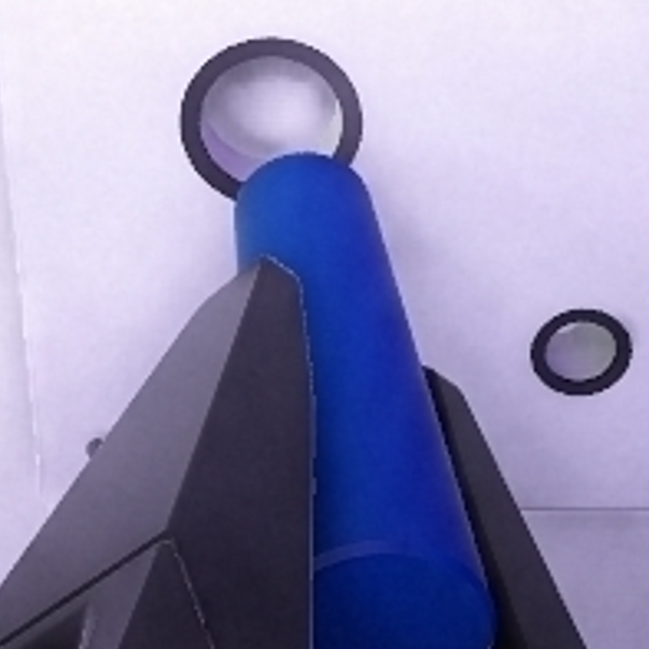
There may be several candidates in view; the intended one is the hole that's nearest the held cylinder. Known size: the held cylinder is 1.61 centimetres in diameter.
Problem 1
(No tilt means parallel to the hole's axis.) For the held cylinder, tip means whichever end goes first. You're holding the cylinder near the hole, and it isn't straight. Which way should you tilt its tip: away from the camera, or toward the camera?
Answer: away
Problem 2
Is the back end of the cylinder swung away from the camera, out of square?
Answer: Yes
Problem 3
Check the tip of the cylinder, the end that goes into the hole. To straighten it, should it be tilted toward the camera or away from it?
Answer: Away from it
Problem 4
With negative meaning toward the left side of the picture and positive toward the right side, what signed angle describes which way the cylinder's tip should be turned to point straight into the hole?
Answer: +3°
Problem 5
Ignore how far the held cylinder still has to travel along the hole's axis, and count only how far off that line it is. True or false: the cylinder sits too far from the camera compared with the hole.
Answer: True
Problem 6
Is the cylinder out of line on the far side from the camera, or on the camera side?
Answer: On the far side from the camera, 9 mm.
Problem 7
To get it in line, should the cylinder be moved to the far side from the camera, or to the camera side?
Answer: To the camera side, 9 mm.
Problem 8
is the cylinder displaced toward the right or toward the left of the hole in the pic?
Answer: toward the right
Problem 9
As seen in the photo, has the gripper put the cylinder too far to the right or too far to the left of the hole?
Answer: It has put it too far to the right.
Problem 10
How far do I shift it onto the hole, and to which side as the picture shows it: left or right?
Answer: 3 mm to the left
